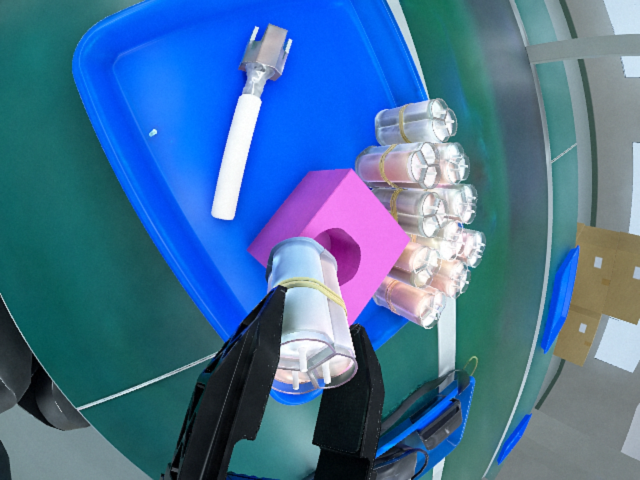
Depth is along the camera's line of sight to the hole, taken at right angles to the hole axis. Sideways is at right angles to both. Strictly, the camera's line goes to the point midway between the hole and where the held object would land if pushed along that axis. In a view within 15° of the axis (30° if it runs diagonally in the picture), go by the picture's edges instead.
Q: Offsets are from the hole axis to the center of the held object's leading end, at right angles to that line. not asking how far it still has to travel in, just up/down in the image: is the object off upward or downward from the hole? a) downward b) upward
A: a
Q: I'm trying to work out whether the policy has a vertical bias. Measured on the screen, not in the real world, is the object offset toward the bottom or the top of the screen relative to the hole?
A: Bottom
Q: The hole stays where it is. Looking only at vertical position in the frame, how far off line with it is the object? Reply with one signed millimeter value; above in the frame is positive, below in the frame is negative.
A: -13.3 mm
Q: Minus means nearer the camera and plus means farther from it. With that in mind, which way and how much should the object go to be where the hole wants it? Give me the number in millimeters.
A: +22.4 mm
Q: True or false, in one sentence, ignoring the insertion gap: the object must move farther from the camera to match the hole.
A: True, it must move farther from the camera.
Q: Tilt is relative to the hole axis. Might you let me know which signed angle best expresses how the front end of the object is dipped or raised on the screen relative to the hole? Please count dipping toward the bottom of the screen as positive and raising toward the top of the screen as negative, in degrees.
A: -26°
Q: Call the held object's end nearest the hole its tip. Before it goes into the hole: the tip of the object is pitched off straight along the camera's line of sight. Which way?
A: Away from the lens
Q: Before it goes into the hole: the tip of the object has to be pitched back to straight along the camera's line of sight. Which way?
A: Toward the lens
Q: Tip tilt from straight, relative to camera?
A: 9° away from the camera.
